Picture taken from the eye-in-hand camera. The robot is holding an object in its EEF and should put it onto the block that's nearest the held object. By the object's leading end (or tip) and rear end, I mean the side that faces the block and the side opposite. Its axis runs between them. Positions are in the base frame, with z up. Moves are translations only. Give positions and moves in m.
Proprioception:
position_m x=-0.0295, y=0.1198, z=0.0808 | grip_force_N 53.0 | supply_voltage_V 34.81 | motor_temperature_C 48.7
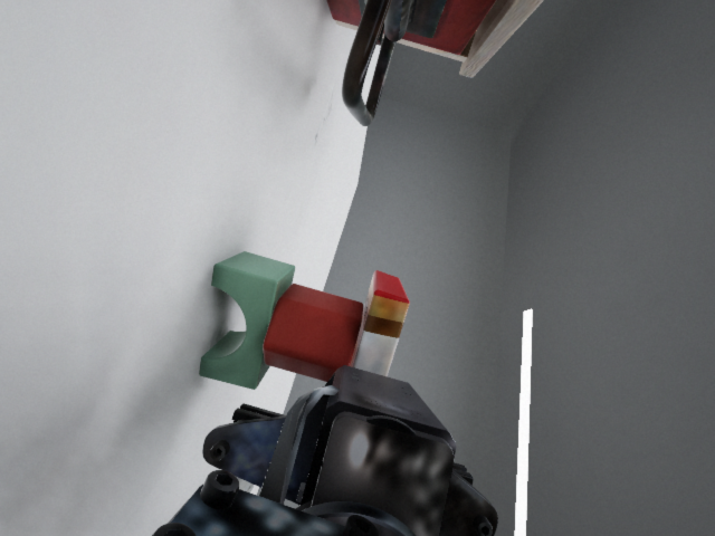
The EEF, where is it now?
x=-0.0295, y=0.1198, z=0.0808
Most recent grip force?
53.0 N
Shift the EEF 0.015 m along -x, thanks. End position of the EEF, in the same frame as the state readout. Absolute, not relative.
x=-0.0445, y=0.1198, z=0.0808
